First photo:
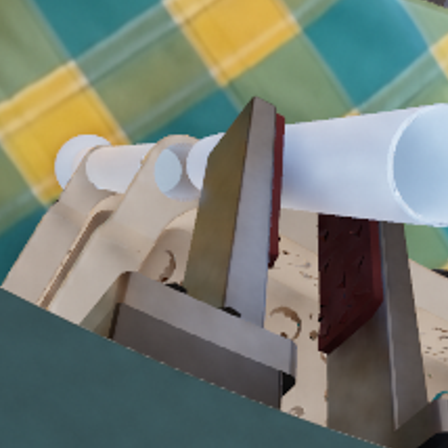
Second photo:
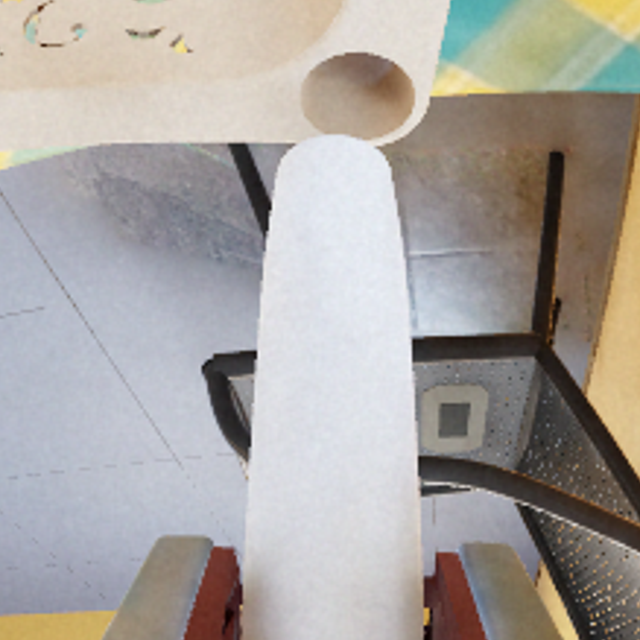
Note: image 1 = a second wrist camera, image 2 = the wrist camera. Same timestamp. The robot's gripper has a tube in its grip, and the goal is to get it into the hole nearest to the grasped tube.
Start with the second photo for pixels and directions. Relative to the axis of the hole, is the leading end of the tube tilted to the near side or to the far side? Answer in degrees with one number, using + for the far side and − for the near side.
0
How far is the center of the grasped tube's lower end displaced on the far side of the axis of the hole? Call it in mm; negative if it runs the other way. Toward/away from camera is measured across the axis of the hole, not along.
+3.8
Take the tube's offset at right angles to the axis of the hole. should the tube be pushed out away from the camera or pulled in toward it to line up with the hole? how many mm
pulled in toward the camera, 3.8 mm
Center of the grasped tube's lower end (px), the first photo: (214, 165)
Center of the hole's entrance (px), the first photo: (183, 172)
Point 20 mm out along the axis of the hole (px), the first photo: (203, 173)
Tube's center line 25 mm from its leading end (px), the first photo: (243, 165)
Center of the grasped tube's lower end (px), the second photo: (334, 175)
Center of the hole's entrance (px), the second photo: (357, 97)
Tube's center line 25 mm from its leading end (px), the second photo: (334, 313)
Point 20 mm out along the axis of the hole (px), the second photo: (361, 184)
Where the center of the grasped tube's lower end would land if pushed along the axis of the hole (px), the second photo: (333, 118)
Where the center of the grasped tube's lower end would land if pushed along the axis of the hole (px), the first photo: (200, 164)
